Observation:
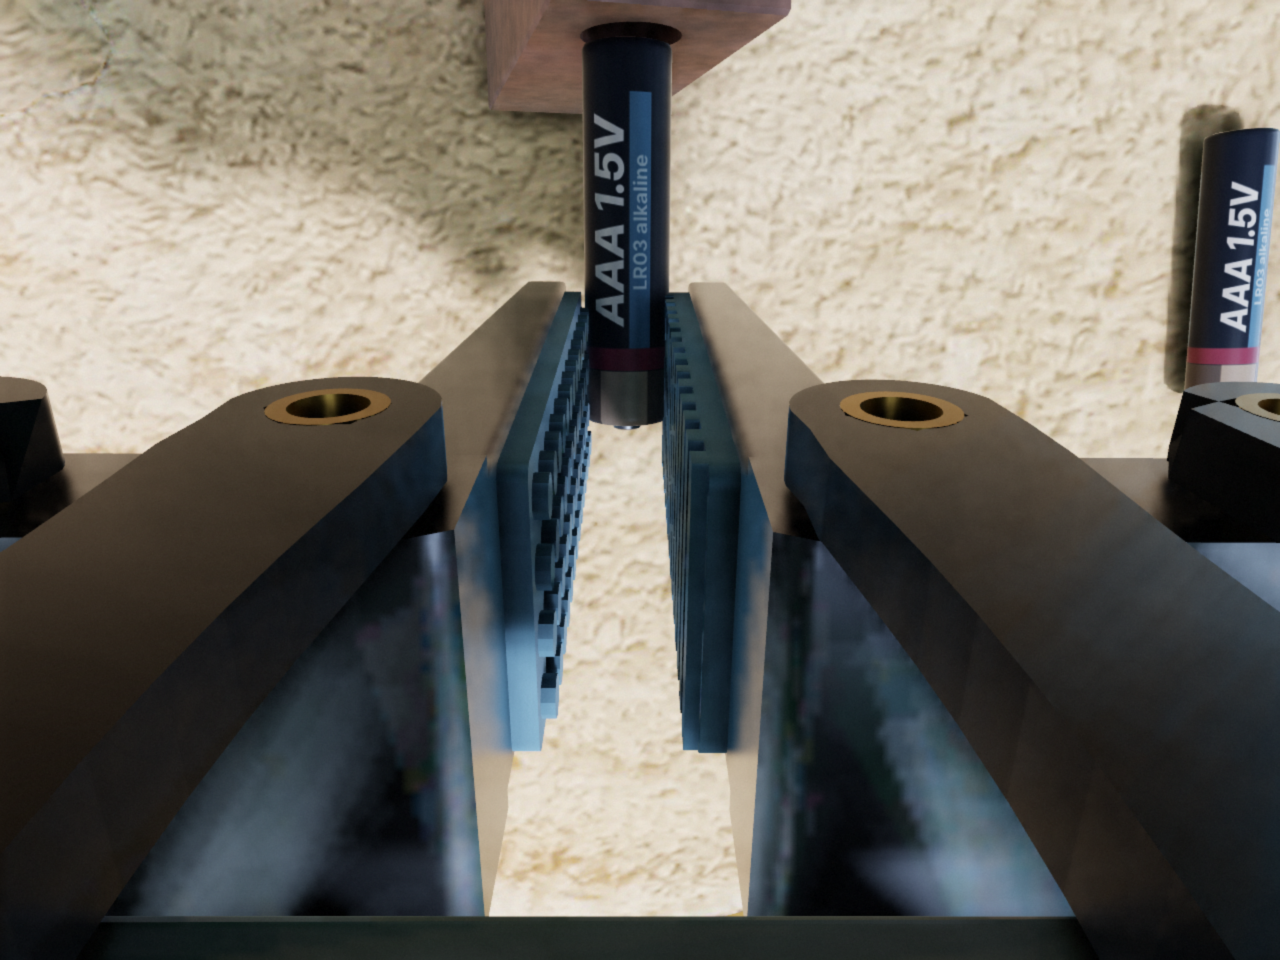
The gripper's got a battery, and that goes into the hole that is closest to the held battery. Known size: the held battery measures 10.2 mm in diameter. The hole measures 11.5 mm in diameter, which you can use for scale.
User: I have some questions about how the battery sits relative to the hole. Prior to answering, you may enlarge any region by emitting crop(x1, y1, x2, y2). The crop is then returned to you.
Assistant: crop(400, 0, 800, 400)
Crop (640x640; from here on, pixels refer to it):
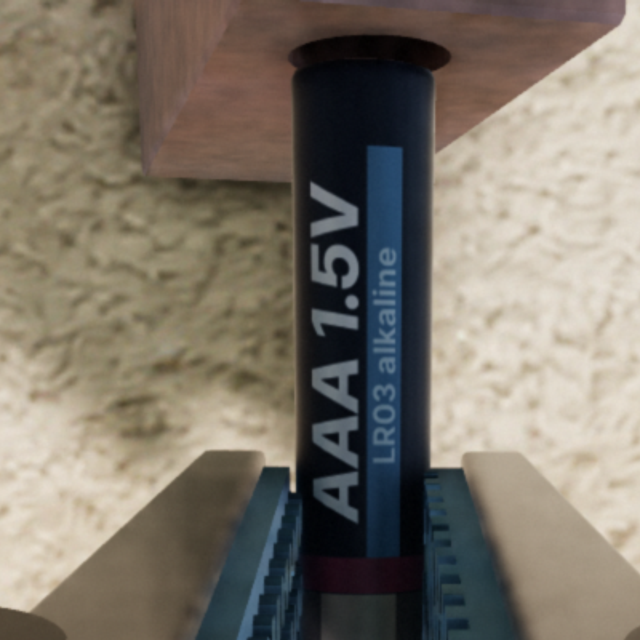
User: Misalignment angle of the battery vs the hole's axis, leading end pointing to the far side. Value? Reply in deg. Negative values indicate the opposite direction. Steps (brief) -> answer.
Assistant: If it were straight, the battery would be seen about 76° from end-on
It's seen about 79° from end-on
Its back end leans 79 - 76 = 3° to the far side, so its leading end points to the near side
=> -3
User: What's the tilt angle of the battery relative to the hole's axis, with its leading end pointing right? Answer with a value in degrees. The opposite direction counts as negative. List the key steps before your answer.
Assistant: Leading end at (363, 69)
30 mm back along its center line: (362, 498)
If it were straight, that would be at (368, 499)
The difference has a component of 5.3 px left
At about 13.21 px/mm, that's 5.3 / 13.21 = 0.4 mm
Its back end leans asin(0.4 / 30) = 1° that way, so its leading end points right
=> 1
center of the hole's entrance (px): (369, 58)
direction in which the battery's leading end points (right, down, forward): [0.00, -0.97, -0.26]
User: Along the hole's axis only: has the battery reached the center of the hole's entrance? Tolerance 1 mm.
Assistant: yes
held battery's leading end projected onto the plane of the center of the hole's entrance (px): (363, 57)
